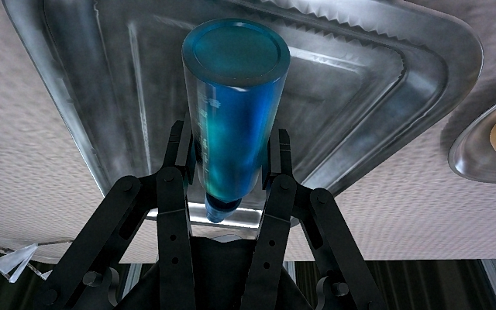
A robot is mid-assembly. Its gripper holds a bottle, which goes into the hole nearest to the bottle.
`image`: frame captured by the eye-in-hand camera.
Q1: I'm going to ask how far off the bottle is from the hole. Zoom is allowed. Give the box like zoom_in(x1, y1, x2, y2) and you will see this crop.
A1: zoom_in(160, 100, 280, 220)
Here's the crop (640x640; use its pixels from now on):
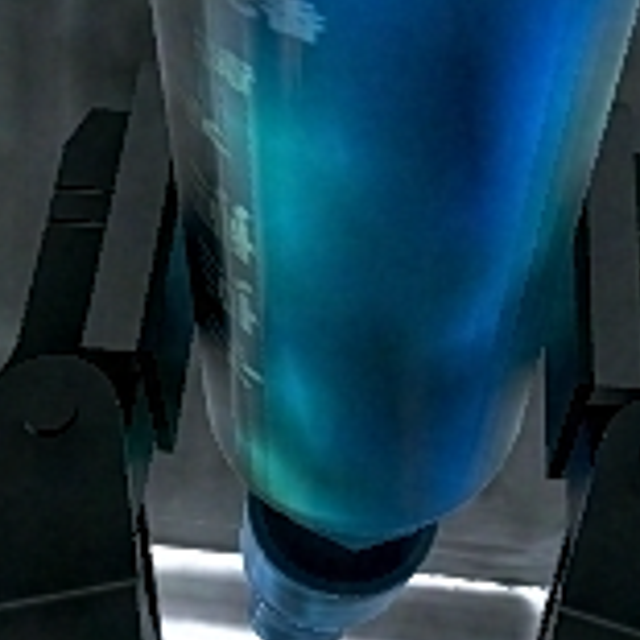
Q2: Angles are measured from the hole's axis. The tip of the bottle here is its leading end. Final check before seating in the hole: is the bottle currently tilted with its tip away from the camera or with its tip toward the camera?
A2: It is tilted with its tip 3° away from the camera.
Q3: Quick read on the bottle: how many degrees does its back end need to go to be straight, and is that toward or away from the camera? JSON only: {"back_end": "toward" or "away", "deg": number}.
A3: {"back_end": "away", "deg": 3}
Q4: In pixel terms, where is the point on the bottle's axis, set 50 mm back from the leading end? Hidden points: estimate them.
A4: (374, 285)
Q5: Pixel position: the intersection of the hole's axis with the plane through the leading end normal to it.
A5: (359, 471)
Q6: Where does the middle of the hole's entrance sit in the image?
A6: (345, 504)
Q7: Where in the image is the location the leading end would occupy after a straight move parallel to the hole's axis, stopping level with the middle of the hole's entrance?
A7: (346, 505)
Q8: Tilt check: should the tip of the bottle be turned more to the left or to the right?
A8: left
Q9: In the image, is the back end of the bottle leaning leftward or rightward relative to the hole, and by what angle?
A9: Leftward, 8°
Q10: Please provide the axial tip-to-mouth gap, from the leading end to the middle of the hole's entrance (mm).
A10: 12.0 mm
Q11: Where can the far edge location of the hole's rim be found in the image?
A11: (375, 435)
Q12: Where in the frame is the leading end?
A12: (361, 472)
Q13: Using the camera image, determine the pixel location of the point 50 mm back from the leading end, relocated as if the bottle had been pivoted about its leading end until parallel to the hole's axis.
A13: (441, 290)
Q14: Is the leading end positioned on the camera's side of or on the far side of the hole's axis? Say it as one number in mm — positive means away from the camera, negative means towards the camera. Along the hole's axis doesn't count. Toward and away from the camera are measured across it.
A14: -0.1
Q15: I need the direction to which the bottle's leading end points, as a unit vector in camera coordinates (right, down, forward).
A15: [-0.09, 0.52, 0.85]
